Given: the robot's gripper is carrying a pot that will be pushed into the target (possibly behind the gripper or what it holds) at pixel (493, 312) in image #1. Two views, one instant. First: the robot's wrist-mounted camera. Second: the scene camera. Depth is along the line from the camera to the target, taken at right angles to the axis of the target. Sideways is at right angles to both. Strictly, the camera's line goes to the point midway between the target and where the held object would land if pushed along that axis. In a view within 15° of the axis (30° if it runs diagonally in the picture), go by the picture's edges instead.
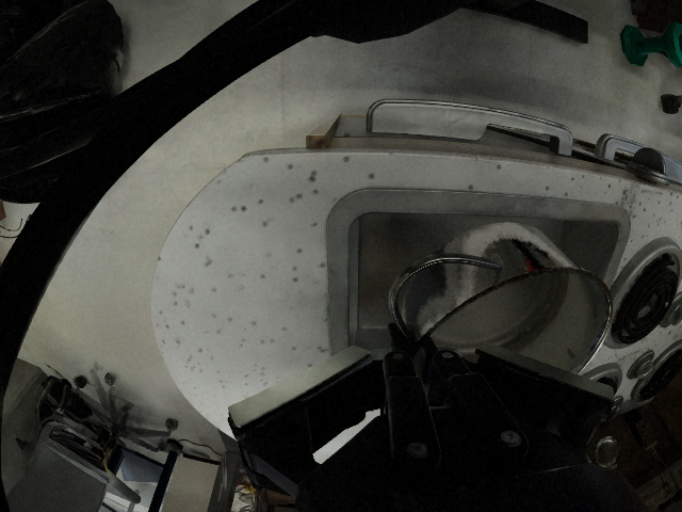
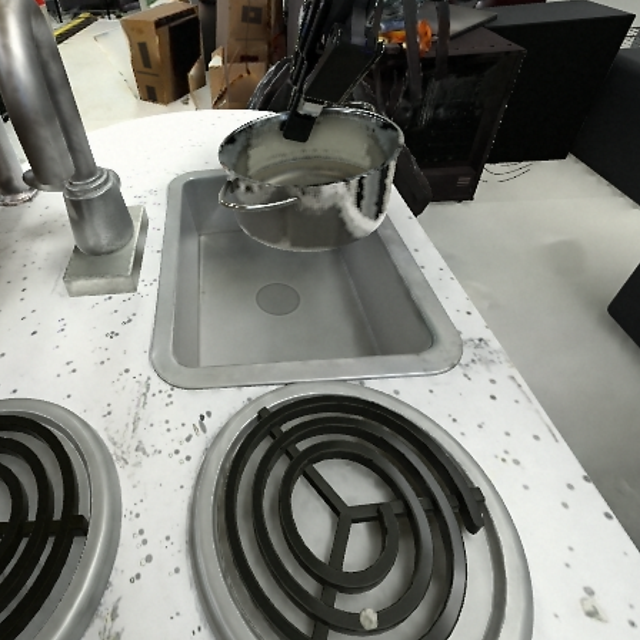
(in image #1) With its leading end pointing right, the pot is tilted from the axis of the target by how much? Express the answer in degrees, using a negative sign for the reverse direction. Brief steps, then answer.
Leading end at [484, 294]
30 mm back along its center line: [498, 324]
If it were straight, that would be at [500, 321]
The difference has a component of 3.4 px left
At about 1.61 px/mm, that's 3.4 / 1.61 = 2.1 mm
Its back end leans asin(2.1 / 30) = 4° that way, so its leading end points right
Final answer: 4
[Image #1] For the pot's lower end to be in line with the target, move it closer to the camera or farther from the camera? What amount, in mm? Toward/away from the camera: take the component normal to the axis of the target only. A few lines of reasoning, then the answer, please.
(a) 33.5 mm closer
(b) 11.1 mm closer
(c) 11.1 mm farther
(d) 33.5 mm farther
Image #1: leading end at [484, 294], target at [493, 312]
Image #2: leading end at [308, 211], target at [277, 242]
Let g be the gap along the axis, d the offset away from image #1's camera, and s the offset to the right in image #1
s ≈ 1.3 mm
In image #1 it looks -13.9 mm out along the axis: 0.72 g + 0.69 d = -13.9
In image #2 it looks 24.9 mm out along the axis: 0.78 g - 0.46 d - 0.42 s = 24.9
Solving: g = 12.8 mm, d = -33.5 mm
Final answer: d
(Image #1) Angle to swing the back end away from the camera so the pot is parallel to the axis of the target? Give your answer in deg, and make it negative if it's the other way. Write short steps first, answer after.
If it were straight, the pot would be seen about 42° from end-on
It's seen about 45° from end-on
Its back end leans 45 - 42 = 3° farther from the camera, so its leading end points closer to the camera
Final answer: -3
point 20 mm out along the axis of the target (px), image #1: [502, 328]
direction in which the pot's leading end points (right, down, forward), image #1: [0.04, -0.54, 0.84]
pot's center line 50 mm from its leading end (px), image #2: [306, 155]
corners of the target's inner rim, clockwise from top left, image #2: [183, 178], [342, 165], [441, 351], [171, 368]
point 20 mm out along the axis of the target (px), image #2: [278, 221]
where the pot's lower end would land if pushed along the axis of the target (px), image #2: [307, 224]
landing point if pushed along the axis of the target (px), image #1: [478, 283]
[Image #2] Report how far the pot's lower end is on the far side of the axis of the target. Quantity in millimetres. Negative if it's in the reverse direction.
24.6
